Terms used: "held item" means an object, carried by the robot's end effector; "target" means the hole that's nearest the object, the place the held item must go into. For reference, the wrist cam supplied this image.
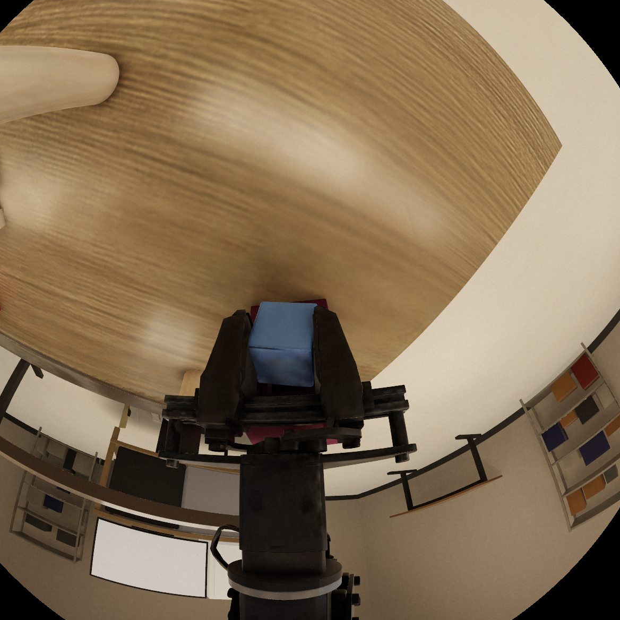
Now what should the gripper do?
Turn the object 12 degrees counterclockwise, as seen from its tail end. Move the object 2.4 mm right and 1.0 mm closer to the camera. Then push it straight in.
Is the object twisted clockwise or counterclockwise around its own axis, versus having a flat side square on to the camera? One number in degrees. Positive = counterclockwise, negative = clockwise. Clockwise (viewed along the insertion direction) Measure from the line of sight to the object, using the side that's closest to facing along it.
-17
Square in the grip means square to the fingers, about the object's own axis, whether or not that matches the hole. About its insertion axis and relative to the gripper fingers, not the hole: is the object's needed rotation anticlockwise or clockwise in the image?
anticlockwise
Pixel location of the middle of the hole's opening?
(294, 367)
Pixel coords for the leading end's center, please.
(289, 362)
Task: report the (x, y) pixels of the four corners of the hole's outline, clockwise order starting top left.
(268, 348), (318, 343), (325, 388), (267, 393)
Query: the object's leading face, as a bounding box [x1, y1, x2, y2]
[257, 340, 318, 388]
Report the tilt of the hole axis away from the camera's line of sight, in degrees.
36 degrees
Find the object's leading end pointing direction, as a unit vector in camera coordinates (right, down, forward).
[0.10, 0.76, 0.64]
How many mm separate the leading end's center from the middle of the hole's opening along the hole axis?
3.5 mm
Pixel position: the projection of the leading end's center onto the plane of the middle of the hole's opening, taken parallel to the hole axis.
(290, 366)
